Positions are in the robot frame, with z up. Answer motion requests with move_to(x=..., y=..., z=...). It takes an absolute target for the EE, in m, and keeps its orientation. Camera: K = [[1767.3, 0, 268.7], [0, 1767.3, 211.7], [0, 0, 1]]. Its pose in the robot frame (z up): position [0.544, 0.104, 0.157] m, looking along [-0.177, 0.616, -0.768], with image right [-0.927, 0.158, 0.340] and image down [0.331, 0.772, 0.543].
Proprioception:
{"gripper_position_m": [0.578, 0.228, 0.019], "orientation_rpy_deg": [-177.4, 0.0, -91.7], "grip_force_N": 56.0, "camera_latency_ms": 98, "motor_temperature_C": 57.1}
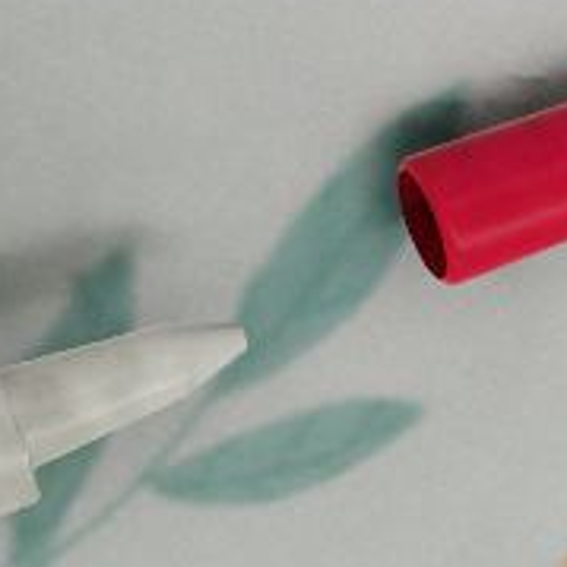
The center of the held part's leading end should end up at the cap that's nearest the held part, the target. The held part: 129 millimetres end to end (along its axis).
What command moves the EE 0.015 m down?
move_to(x=0.578, y=0.228, z=0.004)
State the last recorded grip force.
56.0 N
